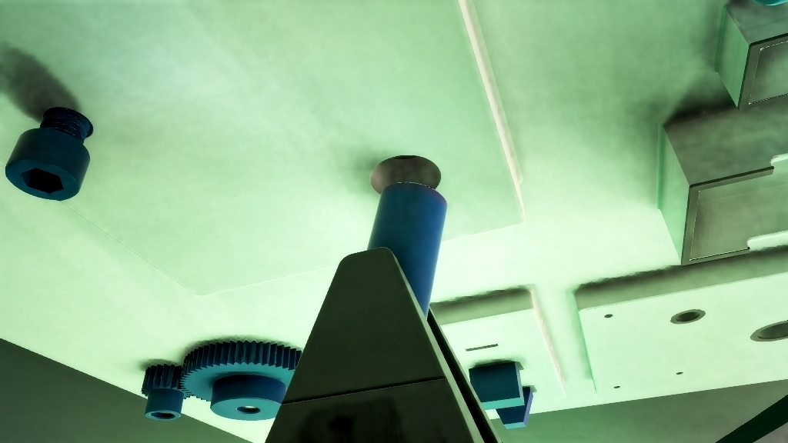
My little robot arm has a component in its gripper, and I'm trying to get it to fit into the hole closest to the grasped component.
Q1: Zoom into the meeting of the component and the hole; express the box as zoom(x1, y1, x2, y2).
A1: zoom(340, 130, 500, 290)
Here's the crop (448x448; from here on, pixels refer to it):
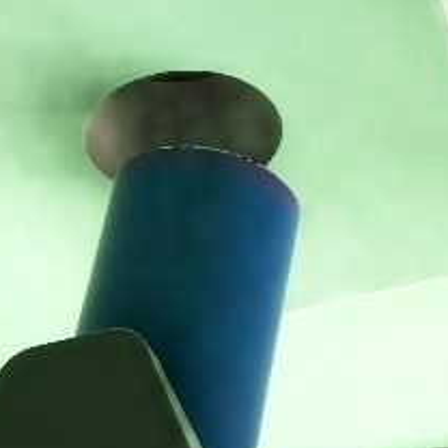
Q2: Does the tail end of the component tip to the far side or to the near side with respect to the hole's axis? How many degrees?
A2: Far side, 4°
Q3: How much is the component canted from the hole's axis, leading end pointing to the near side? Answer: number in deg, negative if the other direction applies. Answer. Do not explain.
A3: 4
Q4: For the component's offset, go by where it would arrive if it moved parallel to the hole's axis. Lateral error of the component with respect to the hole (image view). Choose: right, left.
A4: Right
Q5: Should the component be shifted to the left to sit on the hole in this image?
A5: Yes
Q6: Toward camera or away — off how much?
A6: 1.9 mm away from the camera.
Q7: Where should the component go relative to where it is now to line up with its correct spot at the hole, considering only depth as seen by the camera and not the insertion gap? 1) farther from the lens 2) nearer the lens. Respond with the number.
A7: 2
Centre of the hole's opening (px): (183, 137)
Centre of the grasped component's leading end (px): (207, 197)
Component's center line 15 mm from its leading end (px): (174, 353)
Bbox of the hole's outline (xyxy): [85, 72, 280, 196]
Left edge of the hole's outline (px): (84, 144)
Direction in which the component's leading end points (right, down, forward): [0.20, -0.85, 0.49]
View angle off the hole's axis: 51°
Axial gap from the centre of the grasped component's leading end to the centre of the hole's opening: 5.2 mm
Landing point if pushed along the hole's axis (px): (204, 150)
